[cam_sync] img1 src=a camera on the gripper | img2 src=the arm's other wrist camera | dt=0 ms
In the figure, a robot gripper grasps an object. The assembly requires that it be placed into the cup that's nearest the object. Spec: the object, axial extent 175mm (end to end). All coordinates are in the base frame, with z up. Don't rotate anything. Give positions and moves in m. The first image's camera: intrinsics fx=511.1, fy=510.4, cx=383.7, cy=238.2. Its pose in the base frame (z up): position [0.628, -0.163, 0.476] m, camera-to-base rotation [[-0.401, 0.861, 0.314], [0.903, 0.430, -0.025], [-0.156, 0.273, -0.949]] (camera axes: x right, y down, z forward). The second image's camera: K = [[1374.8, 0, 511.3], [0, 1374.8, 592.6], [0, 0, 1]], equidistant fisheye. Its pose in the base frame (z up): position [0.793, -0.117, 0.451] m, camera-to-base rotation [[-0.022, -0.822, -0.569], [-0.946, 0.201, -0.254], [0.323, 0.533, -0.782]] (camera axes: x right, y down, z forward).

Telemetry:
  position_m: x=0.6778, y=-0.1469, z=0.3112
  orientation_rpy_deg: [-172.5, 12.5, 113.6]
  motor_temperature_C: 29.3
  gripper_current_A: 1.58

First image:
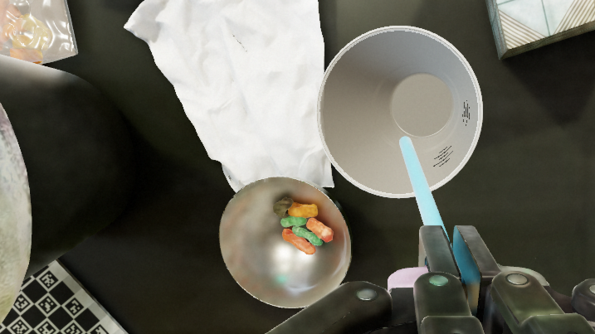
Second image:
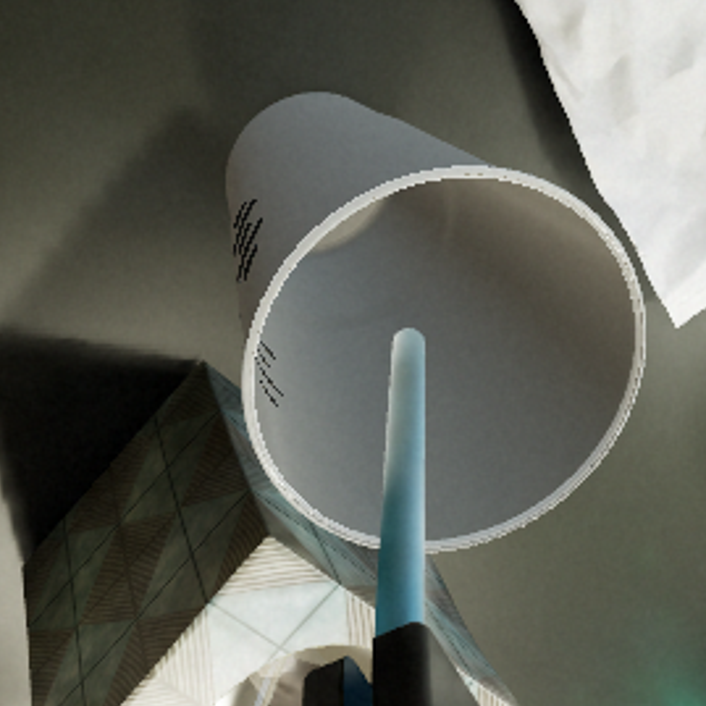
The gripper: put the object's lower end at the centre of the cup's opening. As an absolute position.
x=0.6668, y=-0.1577, z=0.3078
